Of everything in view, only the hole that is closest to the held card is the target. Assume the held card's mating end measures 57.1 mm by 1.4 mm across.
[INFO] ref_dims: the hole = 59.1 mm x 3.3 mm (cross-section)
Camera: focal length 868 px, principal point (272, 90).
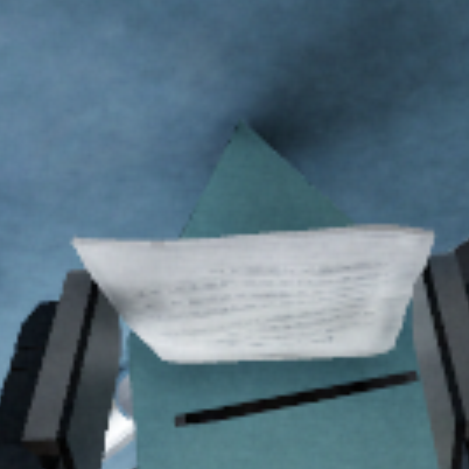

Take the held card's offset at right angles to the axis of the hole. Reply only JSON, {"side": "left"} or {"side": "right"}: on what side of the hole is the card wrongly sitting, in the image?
{"side": "left"}
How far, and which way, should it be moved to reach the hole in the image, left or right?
6.0 mm right
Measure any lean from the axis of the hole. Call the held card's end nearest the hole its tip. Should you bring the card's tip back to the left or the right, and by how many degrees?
The left, 2°
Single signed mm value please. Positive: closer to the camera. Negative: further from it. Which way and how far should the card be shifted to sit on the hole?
5.3
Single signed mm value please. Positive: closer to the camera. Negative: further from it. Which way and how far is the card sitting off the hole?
-5.3
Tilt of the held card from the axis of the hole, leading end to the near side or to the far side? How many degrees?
far side, 12 degrees
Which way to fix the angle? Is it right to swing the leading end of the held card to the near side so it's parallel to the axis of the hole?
yes
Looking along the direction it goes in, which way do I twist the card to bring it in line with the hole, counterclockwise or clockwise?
Twist it 9° counterclockwise.
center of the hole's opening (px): (298, 399)
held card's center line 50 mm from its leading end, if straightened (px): (279, 261)
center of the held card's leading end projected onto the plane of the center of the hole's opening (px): (276, 377)
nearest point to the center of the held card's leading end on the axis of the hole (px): (299, 379)
